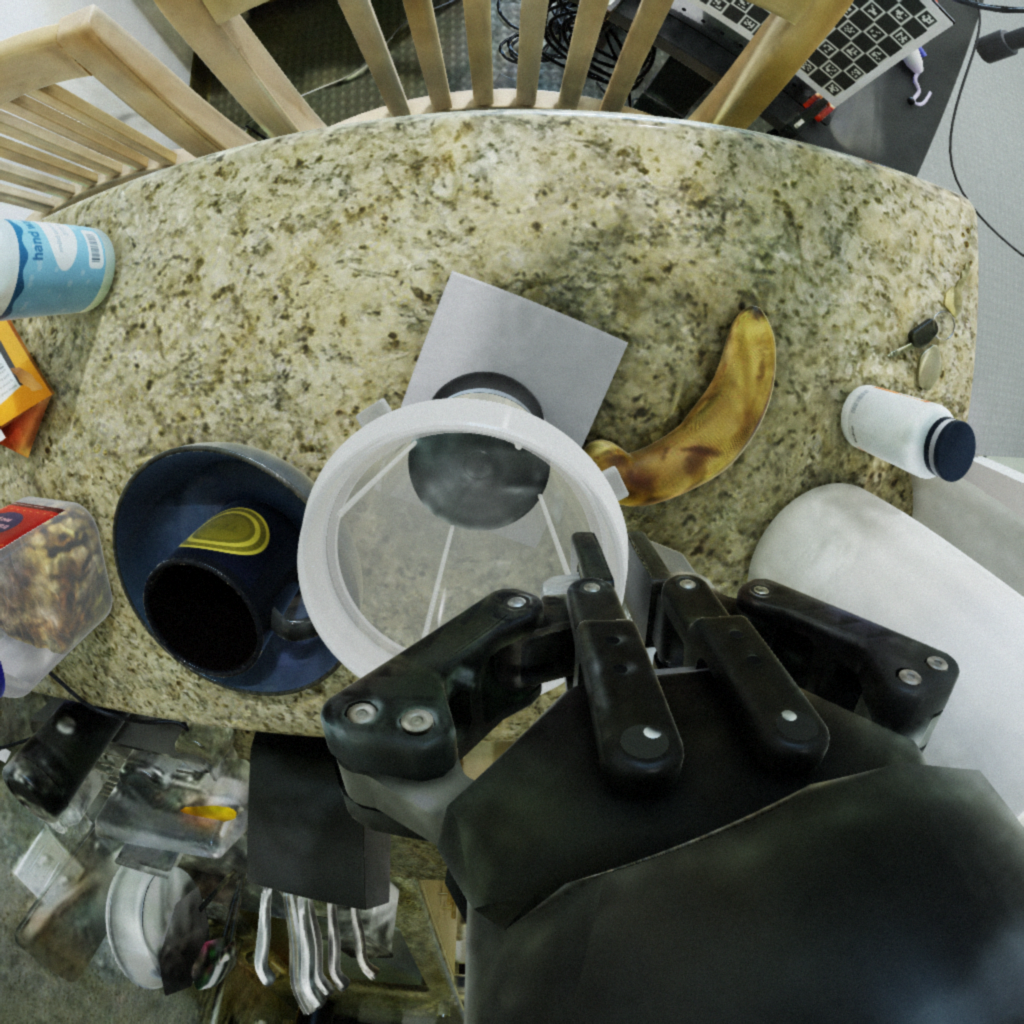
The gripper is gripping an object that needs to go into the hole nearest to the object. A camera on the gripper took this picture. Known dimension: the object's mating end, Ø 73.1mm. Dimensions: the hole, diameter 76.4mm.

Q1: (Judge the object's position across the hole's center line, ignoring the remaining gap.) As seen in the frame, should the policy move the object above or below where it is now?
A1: Above

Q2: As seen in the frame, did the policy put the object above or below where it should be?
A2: Below
